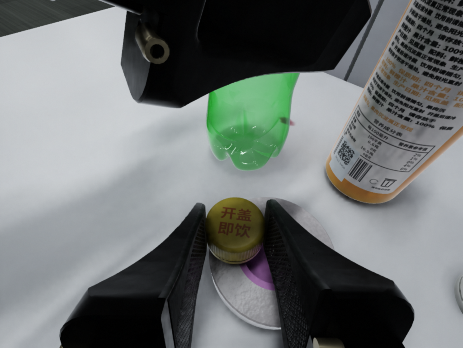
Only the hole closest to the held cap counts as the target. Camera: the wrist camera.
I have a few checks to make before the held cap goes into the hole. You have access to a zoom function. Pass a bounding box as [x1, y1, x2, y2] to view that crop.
[120, 88, 380, 348]
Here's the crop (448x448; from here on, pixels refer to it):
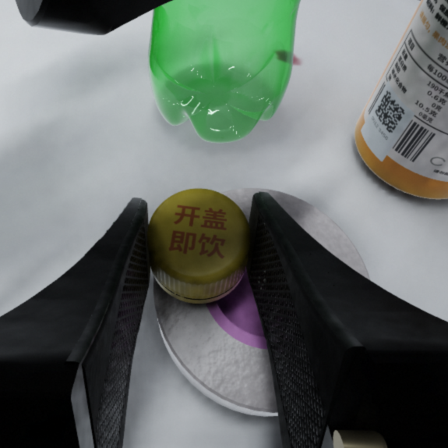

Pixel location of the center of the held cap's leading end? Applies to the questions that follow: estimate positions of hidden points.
(198, 254)

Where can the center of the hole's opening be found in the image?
(262, 280)

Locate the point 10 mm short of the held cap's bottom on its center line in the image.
(198, 240)

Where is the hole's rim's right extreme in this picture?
(315, 296)

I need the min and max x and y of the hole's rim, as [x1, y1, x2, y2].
[211, 232, 315, 337]

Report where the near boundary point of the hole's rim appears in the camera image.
(252, 334)

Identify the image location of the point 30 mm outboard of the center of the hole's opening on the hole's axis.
(281, 240)

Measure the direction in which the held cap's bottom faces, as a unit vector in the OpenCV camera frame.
[-0.01, 0.62, 0.78]

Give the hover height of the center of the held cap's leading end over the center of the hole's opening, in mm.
3.7 mm

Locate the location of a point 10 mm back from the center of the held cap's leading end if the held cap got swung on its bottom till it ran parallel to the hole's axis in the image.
(198, 241)

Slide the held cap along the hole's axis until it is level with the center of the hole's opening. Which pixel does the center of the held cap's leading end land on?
(197, 258)

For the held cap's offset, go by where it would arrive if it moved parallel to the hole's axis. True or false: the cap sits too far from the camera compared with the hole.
True

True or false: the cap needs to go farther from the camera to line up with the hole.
False

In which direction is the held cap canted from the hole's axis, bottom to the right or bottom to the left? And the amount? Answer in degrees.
Right, 1 degree

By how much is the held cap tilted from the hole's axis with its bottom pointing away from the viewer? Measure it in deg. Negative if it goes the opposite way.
-1
